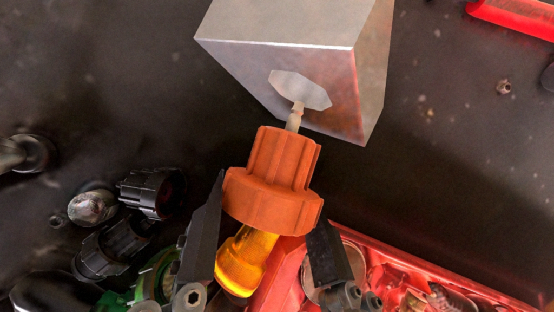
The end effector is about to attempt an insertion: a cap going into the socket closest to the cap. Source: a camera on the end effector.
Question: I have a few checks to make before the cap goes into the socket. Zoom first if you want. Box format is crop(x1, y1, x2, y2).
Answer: crop(140, 0, 390, 250)
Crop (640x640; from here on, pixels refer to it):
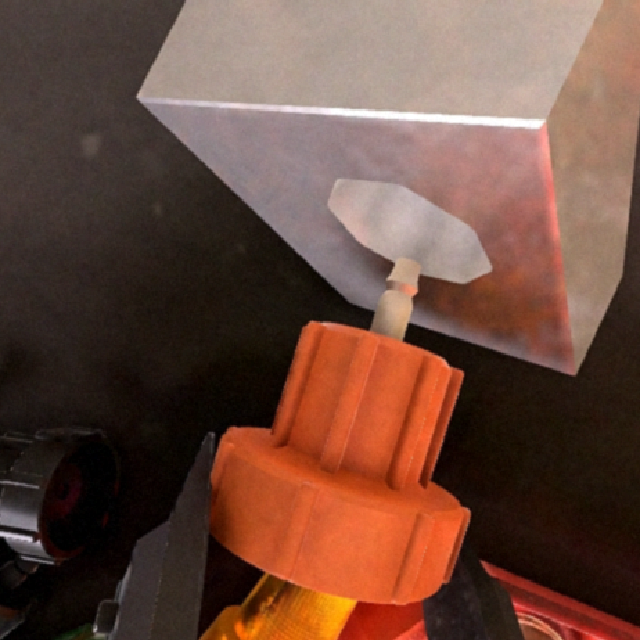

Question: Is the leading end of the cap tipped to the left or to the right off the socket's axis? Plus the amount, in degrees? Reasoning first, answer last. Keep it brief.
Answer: Leading end at (409, 262)
50 mm back along its center line: (347, 457)
If it were straight, that would be at (318, 447)
The difference has a component of 30.6 px to the right
At about 4.1 px/mm, that's 30.6 / 4.1 = 7.5 mm
Its rear end leans asin(7.5 / 50) = 9° that way, so its leading end points to the left
Answer: left, 9 degrees

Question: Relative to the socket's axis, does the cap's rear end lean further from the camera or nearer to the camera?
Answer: further

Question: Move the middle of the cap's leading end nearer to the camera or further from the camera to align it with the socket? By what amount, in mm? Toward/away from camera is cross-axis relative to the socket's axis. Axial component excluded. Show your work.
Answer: Leading end at (409, 262), socket at (406, 236)
Gap along the axis ≈ 4.5 mm
Pushed straight in, it lands at (417, 246)
Its miss has a component of 3.9 px further from the camera
Scale that way ≈ 1.64 px/mm
Offset = 3.9 / 1.64 = 2.4 mm
Answer: nearer, 2.4 mm

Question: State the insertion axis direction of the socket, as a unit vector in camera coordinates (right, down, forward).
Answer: [0.44, -0.90, 0.04]

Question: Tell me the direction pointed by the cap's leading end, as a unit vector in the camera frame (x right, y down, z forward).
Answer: [0.30, -0.95, -0.03]

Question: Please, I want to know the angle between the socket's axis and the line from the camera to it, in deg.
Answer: 68 degrees
